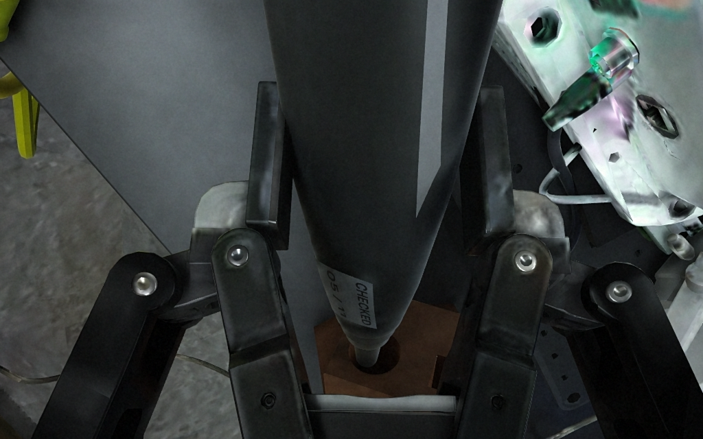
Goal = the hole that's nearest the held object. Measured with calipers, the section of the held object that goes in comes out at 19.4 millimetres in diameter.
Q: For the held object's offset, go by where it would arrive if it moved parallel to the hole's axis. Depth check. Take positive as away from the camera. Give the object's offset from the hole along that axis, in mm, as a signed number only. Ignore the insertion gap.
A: -5
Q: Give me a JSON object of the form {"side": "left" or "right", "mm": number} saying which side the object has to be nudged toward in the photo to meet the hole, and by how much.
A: {"side": "right", "mm": 4}
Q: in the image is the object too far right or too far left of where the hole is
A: too far left
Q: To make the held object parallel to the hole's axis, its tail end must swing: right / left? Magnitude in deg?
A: 0 degrees
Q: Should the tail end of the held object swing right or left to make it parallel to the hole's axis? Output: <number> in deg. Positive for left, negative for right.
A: 0
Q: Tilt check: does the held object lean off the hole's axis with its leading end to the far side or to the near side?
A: Far side
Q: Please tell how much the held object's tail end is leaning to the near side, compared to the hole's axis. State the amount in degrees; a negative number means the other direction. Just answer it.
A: +9
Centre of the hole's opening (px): [374, 351]
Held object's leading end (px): [366, 357]
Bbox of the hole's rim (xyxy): [348, 329, 400, 374]
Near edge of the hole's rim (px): [374, 374]
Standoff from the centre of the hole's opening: 3 mm
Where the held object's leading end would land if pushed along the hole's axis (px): [366, 360]
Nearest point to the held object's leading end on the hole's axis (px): [374, 347]
